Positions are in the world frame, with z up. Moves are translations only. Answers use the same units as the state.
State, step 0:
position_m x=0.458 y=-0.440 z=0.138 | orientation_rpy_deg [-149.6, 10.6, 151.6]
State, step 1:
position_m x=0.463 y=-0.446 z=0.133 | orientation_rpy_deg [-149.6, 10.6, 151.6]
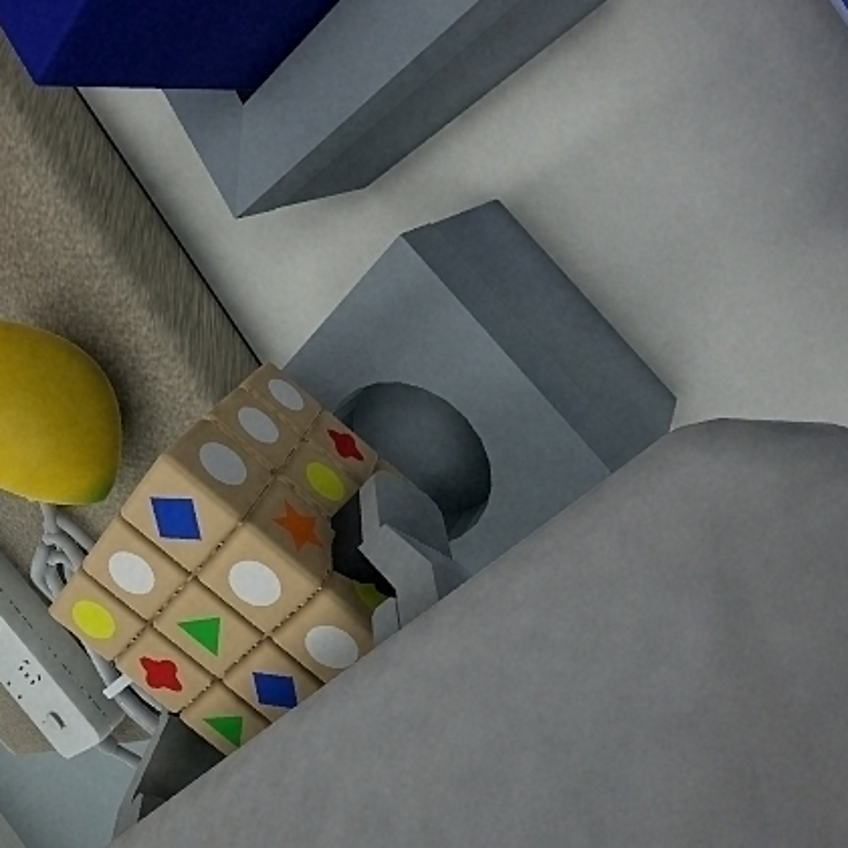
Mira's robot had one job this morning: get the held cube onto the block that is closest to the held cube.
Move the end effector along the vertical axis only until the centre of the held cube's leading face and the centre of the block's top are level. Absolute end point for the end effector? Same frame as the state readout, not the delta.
x=0.463 y=-0.446 z=0.108

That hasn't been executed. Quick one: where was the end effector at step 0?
x=0.458 y=-0.440 z=0.138

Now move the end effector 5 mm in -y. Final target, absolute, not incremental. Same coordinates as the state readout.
x=0.463 y=-0.451 z=0.133
